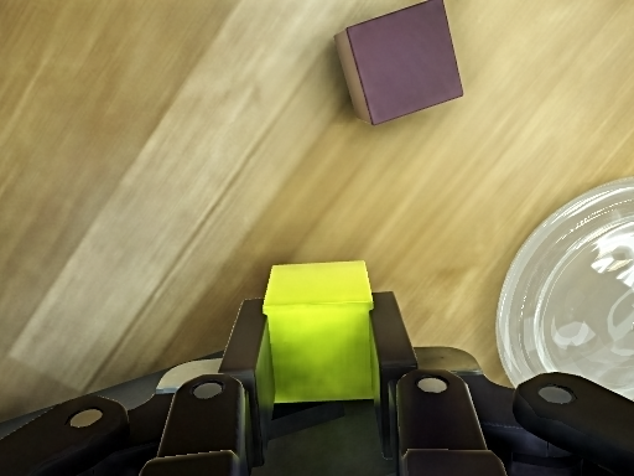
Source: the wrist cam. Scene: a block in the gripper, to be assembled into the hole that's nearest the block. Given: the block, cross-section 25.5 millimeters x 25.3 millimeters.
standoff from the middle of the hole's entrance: 4.6 mm

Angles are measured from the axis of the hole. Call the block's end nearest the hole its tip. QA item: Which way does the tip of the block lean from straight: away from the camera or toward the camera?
The tip leans 3° away from the camera.

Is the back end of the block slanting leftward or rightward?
It slants rightward.

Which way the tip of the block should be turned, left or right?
It should be turned to the right.
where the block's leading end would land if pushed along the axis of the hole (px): (328, 386)
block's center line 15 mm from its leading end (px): (320, 322)
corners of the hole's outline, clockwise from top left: (235, 384), (331, 353), (345, 415), (227, 453)
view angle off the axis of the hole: 57 degrees
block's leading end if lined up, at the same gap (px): (279, 384)
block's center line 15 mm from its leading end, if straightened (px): (306, 324)

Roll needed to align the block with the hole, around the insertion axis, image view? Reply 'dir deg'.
ccw 6
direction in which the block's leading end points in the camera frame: [0.06, 0.94, 0.33]
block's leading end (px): (323, 372)

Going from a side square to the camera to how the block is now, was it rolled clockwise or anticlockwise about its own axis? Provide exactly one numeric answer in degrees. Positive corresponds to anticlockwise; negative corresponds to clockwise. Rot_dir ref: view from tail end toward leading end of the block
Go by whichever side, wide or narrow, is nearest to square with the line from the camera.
-2
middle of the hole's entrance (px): (284, 398)
